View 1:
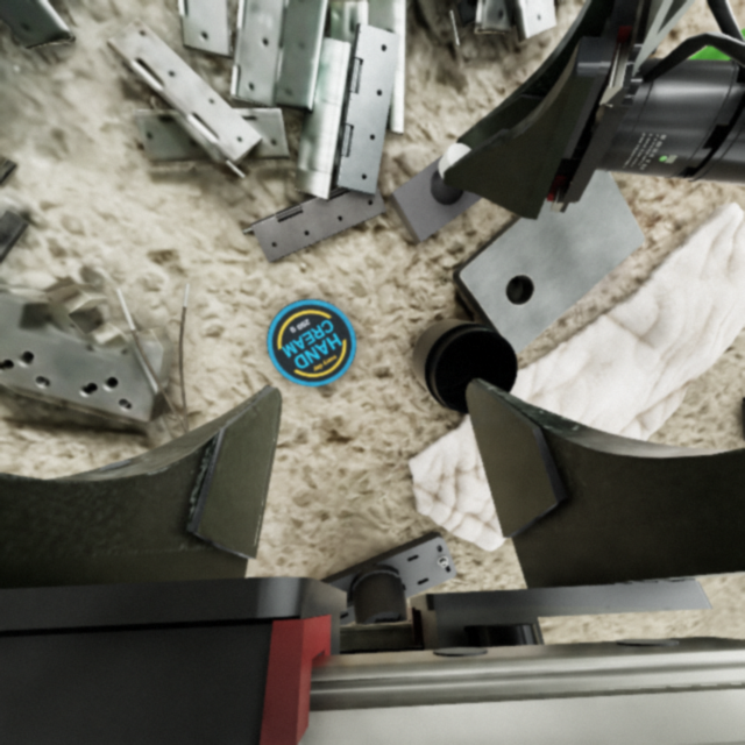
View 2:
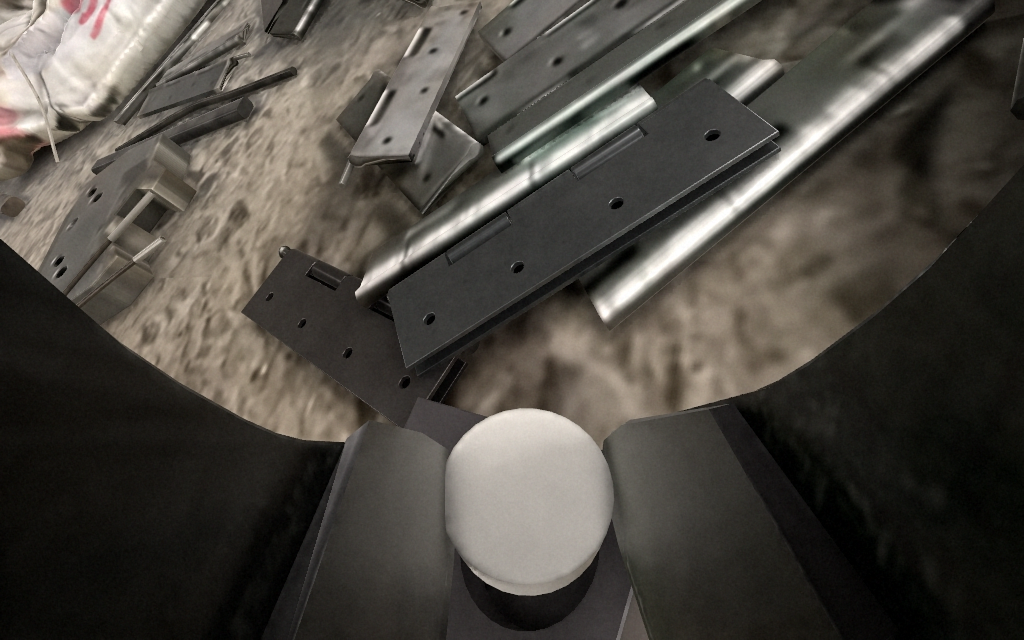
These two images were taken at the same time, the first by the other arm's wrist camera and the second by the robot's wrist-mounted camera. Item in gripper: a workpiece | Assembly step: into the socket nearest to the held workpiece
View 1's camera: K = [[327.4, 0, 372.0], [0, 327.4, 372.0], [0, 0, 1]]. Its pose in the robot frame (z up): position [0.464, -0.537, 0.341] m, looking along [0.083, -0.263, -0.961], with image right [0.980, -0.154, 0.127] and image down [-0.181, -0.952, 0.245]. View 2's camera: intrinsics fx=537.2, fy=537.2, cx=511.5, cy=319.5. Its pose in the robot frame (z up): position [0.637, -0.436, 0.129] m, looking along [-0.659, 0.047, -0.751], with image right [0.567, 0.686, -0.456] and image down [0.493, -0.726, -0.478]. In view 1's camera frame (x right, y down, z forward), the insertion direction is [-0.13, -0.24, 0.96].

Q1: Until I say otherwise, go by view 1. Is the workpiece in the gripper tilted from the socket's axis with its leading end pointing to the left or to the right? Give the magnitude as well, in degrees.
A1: left, 12°
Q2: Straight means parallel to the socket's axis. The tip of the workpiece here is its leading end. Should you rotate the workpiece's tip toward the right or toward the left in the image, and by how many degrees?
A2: Toward the right, 12°
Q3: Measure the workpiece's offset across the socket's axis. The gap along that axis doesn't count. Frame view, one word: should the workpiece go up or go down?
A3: down
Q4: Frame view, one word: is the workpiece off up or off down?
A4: up
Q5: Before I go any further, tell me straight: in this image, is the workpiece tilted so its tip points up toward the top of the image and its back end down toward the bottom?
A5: No
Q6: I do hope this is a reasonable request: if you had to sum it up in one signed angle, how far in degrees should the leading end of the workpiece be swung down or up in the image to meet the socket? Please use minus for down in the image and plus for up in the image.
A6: +21°
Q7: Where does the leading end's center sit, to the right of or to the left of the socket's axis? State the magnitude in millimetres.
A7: right, 0.3 mm
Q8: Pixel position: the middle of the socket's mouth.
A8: (447, 185)
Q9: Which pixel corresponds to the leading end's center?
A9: (453, 172)
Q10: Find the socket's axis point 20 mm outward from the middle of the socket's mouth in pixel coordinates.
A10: (455, 178)
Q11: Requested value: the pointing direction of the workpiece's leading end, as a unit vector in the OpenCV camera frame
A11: [-0.31, 0.14, 0.94]
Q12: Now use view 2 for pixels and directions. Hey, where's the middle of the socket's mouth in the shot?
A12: (526, 542)
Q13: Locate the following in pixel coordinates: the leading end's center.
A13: (527, 509)
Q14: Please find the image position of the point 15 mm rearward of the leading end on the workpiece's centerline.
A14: (525, 487)
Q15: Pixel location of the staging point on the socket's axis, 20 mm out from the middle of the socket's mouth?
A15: (478, 524)
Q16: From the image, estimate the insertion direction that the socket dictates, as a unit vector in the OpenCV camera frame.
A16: [0.46, 0.48, 0.75]
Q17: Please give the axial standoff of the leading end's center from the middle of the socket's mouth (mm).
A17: 12.4 mm
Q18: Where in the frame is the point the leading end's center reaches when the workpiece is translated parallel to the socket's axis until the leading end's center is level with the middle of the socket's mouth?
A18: (553, 522)
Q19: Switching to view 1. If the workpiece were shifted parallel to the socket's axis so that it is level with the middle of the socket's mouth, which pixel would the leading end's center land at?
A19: (448, 176)
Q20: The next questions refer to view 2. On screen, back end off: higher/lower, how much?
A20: Higher, 11°
